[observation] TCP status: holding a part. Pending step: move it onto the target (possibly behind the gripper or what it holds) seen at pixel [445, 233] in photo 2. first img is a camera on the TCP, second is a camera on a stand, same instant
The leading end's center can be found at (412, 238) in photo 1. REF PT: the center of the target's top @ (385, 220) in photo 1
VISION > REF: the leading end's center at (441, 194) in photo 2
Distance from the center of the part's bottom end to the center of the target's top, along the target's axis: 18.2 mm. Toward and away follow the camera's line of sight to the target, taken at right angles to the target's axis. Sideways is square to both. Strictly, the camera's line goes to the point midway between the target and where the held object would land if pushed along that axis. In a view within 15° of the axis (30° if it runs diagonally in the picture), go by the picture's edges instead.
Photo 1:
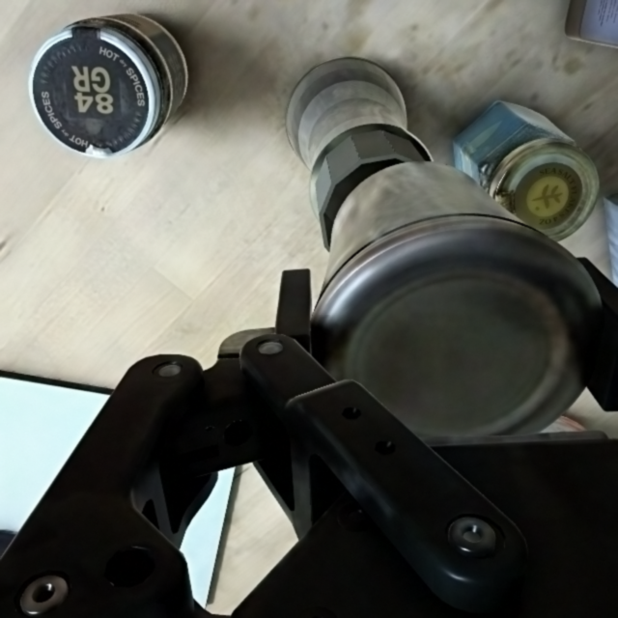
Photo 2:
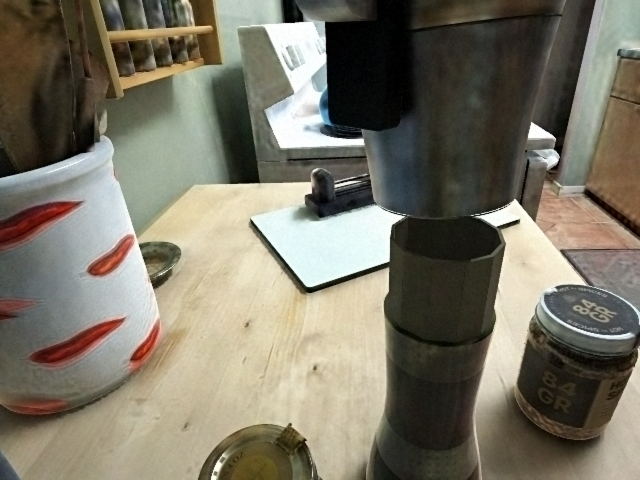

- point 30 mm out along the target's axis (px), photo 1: (399, 255)
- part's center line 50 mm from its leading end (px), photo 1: (445, 334)
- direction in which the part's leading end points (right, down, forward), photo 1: [-0.01, -0.53, 0.84]
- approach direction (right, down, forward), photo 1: [-0.03, -0.45, 0.89]
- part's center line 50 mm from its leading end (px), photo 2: (443, 39)
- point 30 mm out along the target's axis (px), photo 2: (453, 158)
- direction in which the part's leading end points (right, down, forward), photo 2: [0.11, 0.91, 0.40]
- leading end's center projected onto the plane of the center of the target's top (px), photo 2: (437, 239)
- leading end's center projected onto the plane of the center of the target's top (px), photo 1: (403, 218)

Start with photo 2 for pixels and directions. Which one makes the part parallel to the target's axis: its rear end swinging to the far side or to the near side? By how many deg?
near side, 3.7°

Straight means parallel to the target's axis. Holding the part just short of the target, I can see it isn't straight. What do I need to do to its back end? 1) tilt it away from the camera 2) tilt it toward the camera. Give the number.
2

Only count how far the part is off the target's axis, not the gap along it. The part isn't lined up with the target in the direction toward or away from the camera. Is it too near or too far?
Too near

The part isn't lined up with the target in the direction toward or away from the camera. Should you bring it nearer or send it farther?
Farther

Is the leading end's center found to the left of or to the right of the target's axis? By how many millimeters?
left, 2.8 mm

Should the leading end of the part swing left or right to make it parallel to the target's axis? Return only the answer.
left

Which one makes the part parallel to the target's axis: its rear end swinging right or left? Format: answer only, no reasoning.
right
